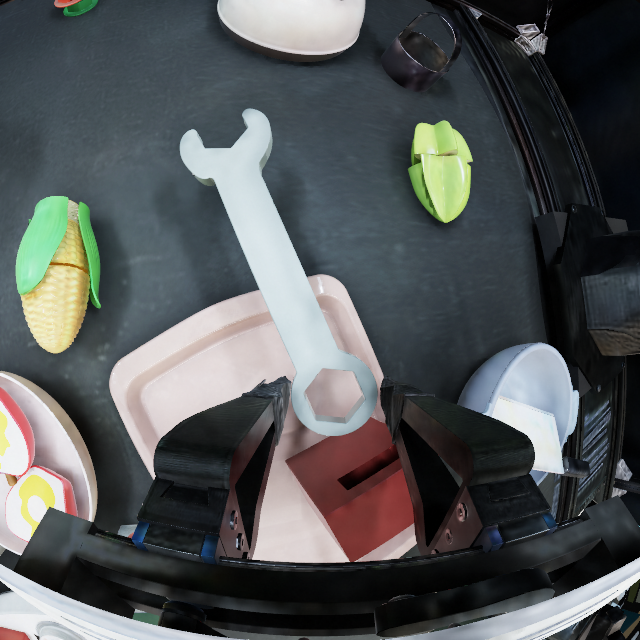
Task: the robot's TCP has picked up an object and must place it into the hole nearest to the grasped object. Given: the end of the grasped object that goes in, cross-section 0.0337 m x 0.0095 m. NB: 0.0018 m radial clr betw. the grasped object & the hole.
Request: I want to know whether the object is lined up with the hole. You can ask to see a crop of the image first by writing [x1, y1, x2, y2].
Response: [80, 210, 470, 600]
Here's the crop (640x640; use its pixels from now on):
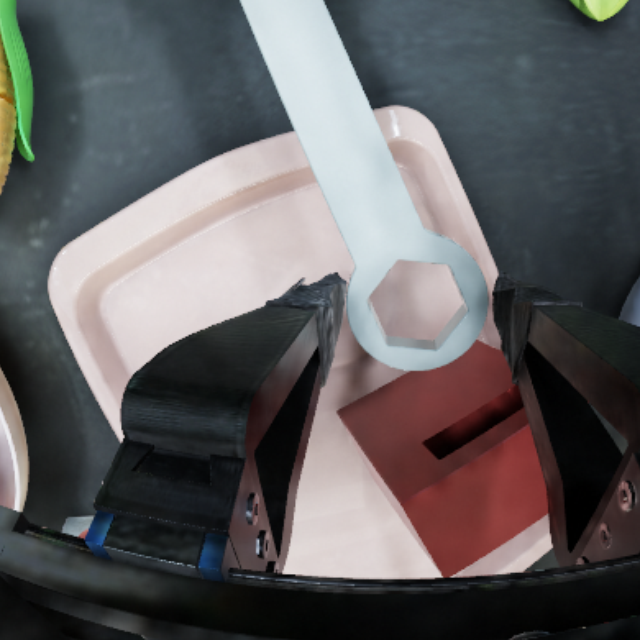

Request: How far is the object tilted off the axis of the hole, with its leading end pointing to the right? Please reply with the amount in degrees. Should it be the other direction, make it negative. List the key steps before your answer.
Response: Leading end at (443, 359)
50 mm back along its center line: (369, 194)
If it were straight, that would be at (372, 194)
The difference has a component of 3.9 px to the left
At about 3.84 px/mm, that's 3.9 / 3.84 = 1.0 mm
Its tail end leans asin(1.0 / 50) = 1° that way, so its leading end points to the right
So: +1

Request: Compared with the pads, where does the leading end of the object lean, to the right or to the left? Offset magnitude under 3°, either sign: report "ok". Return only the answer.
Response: Right

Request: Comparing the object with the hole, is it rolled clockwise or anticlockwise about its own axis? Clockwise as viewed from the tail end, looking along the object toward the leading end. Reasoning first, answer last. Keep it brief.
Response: Across its leading end, its midline runs from (419, 370) to (468, 348)
Matched to the hole, that would run from (421, 372) to (465, 346)
So it's rolled about 17° clockwise
So: Clockwise

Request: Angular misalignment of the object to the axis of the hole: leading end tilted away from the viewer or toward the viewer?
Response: Toward

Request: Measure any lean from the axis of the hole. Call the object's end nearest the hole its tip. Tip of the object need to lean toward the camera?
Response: No

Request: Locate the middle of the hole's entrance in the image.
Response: (484, 418)

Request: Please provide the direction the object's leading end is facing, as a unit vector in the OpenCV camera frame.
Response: [0.41, 0.91, 0.03]

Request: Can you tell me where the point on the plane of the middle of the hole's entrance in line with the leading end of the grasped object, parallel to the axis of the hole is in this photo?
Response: (472, 423)
